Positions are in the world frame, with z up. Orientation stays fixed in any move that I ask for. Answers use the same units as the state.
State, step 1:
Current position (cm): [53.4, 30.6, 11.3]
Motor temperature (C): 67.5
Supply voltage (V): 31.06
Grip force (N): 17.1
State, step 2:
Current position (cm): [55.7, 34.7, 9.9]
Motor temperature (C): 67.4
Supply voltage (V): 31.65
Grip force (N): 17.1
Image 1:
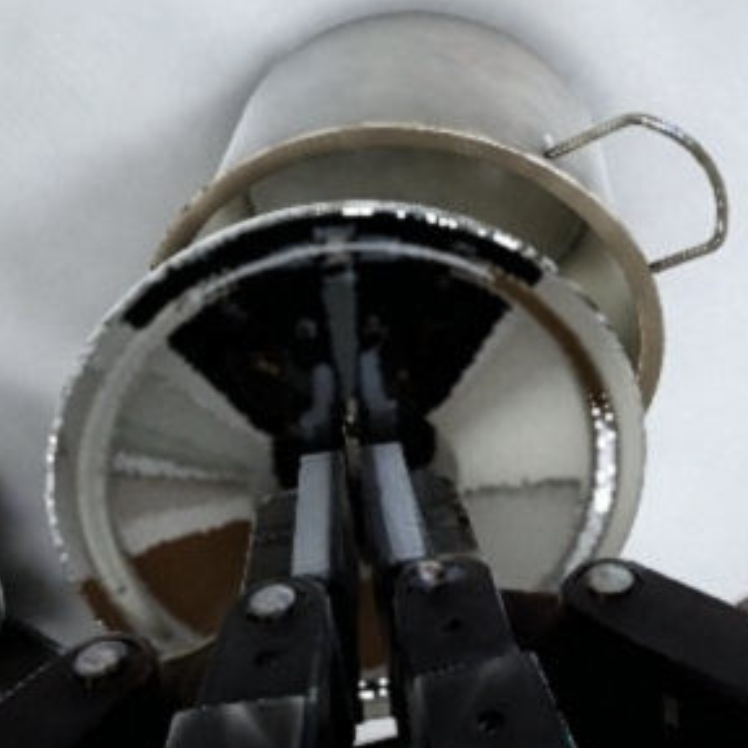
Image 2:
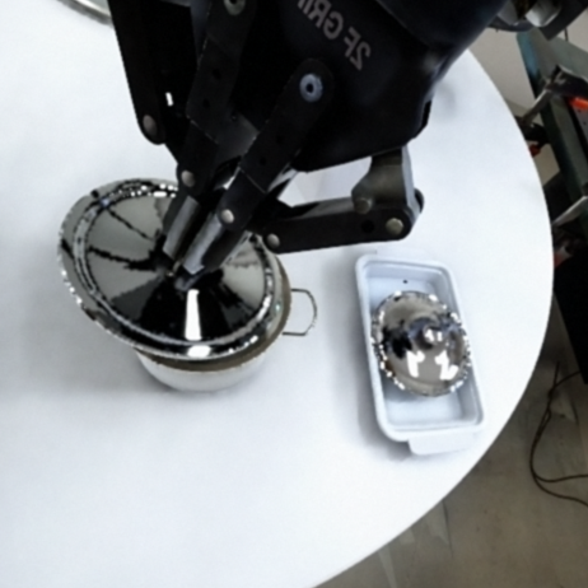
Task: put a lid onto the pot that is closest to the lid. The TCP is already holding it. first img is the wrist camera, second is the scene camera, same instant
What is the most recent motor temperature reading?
67.4 C
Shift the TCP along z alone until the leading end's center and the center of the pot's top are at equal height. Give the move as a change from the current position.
[0.0, 0.0, -2.4]
